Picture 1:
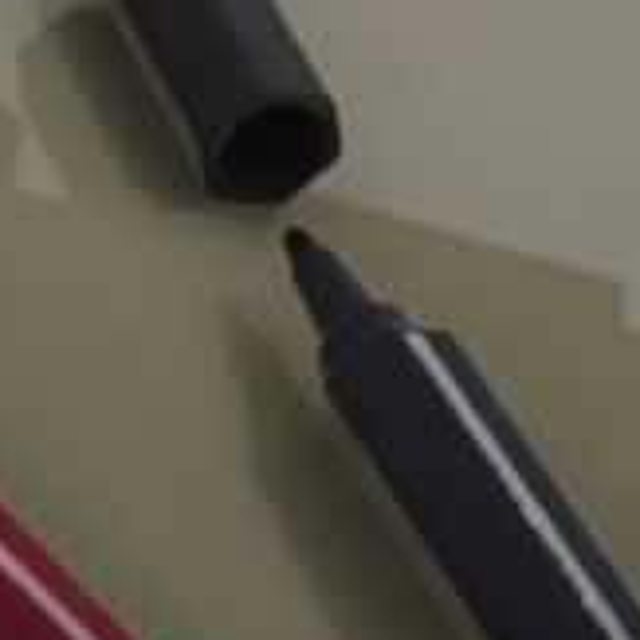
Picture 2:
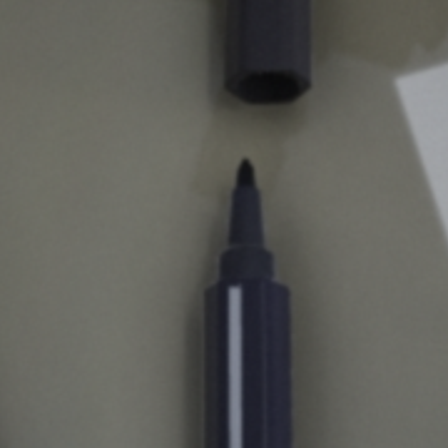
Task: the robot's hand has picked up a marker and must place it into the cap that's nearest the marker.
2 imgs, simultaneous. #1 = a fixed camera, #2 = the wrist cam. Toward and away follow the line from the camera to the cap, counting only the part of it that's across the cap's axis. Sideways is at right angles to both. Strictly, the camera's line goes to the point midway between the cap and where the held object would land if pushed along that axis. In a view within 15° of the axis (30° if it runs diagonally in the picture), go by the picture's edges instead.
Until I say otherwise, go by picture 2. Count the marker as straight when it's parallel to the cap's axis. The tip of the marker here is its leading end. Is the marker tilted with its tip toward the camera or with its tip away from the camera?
It's tilted 3° with its tip away from the camera.

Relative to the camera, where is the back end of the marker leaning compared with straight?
Toward the camera

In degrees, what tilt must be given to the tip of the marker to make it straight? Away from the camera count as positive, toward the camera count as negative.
-3°

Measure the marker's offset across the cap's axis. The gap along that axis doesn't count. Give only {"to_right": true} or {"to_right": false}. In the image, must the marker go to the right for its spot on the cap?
{"to_right": true}
